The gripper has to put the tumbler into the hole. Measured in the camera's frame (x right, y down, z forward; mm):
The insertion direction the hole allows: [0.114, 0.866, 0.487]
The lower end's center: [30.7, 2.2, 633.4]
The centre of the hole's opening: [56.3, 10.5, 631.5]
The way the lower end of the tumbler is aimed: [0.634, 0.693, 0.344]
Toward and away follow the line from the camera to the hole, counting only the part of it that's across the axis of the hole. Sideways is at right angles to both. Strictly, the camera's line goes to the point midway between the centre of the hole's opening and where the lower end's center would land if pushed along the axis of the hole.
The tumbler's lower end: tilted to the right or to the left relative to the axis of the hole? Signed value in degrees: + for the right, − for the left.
33
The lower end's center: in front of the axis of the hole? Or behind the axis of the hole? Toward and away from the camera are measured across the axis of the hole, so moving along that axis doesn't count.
behind
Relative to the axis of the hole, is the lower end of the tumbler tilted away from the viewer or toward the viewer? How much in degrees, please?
toward, 2°
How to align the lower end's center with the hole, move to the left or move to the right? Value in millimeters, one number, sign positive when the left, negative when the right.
-24.8
